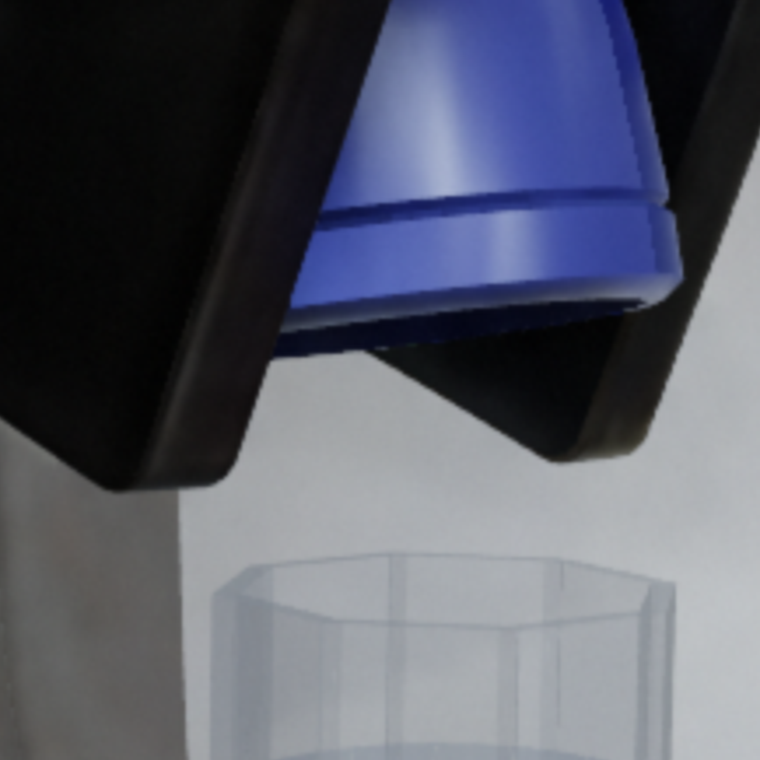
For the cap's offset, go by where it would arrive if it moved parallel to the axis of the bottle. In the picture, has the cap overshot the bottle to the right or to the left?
It has overshot to the left.
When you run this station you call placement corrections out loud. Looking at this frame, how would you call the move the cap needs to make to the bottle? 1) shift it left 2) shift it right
2
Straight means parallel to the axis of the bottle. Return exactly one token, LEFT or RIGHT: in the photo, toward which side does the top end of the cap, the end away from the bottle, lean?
LEFT
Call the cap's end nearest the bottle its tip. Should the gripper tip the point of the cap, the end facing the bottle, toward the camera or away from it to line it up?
Away from it
